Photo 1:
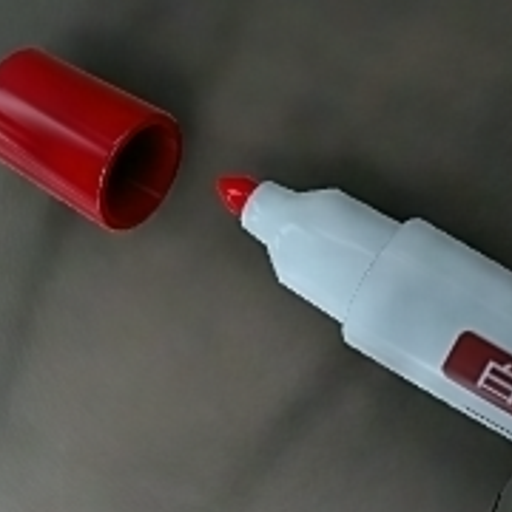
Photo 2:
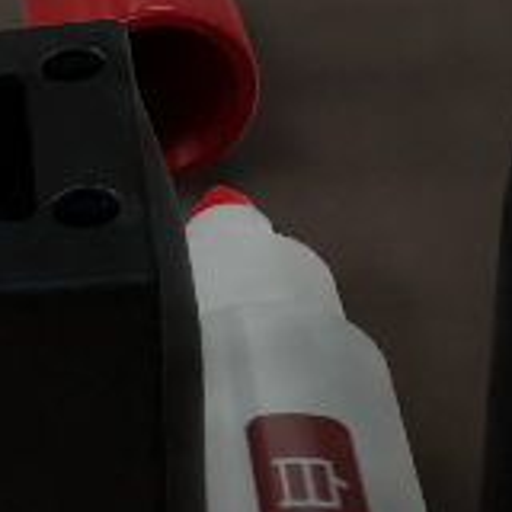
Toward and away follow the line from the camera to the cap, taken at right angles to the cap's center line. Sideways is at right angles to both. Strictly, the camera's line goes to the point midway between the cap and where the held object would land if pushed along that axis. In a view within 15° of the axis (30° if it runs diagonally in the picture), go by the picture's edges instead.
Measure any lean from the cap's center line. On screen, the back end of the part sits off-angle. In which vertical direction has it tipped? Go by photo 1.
Down

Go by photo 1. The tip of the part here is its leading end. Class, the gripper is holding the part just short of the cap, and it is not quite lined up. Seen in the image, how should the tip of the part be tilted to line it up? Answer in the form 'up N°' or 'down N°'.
down 4°

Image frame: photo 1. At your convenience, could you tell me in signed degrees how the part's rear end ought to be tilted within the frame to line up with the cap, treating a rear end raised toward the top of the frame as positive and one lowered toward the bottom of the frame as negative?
+4°

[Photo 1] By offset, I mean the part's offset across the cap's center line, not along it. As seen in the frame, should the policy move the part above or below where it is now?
Below

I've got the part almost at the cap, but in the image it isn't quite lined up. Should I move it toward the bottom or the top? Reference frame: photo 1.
bottom

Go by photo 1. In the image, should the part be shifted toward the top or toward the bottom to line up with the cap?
Toward the bottom
